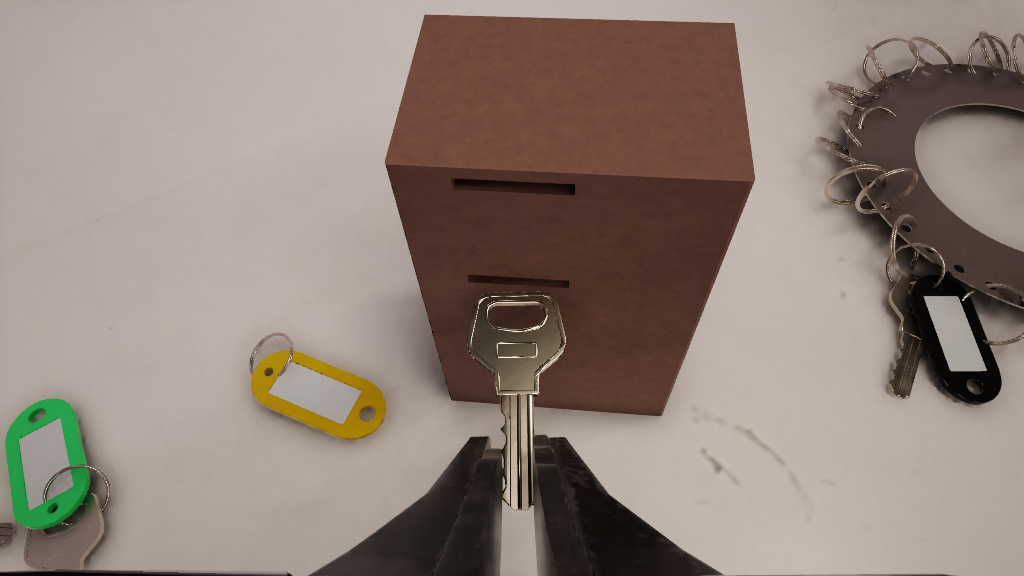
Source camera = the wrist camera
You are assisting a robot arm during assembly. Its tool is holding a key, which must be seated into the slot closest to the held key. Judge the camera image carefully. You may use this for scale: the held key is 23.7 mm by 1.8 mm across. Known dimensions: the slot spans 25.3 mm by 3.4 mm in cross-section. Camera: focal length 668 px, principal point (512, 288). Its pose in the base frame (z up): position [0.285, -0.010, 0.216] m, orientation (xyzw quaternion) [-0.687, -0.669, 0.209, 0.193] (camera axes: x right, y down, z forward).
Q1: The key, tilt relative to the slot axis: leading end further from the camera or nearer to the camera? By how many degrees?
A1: 10° nearer
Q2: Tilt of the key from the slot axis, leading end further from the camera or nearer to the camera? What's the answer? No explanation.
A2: nearer
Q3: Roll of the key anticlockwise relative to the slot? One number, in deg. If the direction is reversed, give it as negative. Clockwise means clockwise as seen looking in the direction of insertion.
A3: -1
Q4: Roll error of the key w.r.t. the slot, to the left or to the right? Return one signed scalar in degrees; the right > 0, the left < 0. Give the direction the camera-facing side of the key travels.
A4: 1
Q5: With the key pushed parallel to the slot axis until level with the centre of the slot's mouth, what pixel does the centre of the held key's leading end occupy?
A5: (516, 285)
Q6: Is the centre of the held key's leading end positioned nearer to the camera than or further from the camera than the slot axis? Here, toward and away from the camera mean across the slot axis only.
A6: further
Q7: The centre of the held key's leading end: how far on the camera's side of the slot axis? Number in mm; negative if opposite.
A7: -1.7
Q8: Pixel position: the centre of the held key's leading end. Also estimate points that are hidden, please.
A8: (516, 293)
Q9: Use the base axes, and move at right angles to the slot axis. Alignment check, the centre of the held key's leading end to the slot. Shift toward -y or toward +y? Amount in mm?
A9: 0.3 mm +y
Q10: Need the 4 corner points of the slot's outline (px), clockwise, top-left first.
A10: (466, 274), (569, 280), (568, 288), (467, 282)
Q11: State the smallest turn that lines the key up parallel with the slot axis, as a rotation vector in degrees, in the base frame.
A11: [-1, -10, -6]
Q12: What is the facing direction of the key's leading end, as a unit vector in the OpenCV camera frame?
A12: [-0.01, -0.92, 0.39]
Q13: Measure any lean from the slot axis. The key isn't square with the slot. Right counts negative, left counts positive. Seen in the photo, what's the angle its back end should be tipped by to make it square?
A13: 6°
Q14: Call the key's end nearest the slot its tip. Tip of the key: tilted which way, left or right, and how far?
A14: 6° to the left
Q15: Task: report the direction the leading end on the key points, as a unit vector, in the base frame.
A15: [-0.98, 0.02, 0.17]
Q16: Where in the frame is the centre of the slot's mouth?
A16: (517, 281)
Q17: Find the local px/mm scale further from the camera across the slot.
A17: 2.2
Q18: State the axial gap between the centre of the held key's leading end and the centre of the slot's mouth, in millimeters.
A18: 2.4
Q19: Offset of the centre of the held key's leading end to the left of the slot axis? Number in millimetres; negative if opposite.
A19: 0.1
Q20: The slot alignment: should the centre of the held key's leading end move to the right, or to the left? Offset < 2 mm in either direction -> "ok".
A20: ok
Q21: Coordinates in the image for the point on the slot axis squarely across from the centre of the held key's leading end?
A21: (516, 289)
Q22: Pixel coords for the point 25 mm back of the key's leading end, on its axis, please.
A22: (516, 392)
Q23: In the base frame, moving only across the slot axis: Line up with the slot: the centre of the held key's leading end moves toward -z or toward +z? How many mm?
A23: 1.7 mm +z
